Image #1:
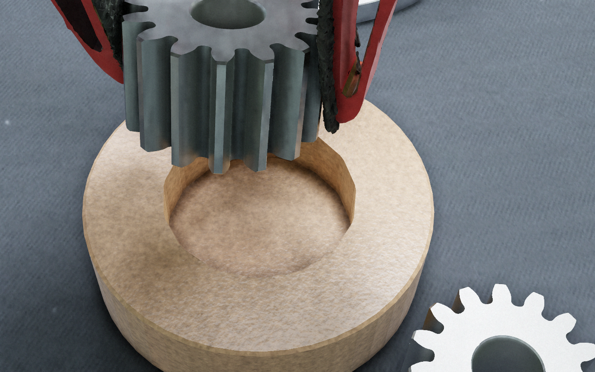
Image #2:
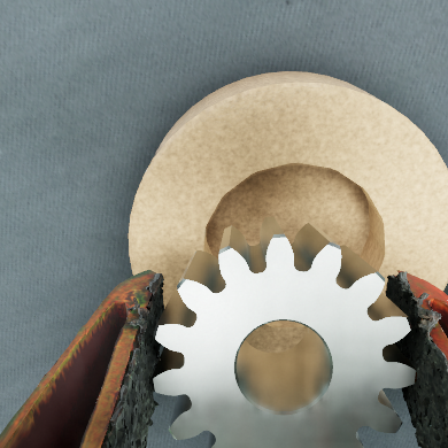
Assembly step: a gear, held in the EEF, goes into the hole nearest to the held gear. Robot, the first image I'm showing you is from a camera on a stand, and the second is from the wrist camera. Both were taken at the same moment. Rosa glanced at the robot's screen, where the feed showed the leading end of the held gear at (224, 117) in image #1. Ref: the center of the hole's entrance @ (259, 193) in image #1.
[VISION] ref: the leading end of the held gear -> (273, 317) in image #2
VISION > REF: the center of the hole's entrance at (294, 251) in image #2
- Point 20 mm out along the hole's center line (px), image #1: (259, 141)
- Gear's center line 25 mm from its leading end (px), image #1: (227, 12)
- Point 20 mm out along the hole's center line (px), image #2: (305, 291)
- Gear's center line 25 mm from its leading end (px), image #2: (283, 366)
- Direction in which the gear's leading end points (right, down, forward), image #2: [0.01, -0.08, 1.00]
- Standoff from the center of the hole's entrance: 27.5 mm
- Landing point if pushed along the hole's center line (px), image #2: (264, 256)
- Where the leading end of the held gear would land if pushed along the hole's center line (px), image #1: (227, 191)

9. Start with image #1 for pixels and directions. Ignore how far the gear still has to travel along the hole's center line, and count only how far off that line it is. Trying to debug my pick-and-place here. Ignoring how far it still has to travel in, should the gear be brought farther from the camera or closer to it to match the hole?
Closer

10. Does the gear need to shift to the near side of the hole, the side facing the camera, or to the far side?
near

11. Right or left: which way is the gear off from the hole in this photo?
It's off to the left.

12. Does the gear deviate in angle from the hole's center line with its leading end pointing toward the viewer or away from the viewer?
Toward

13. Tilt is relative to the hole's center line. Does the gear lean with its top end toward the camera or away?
away

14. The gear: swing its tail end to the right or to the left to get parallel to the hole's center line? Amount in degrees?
Left, 4 degrees

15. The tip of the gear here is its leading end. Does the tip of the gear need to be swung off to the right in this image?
Yes.
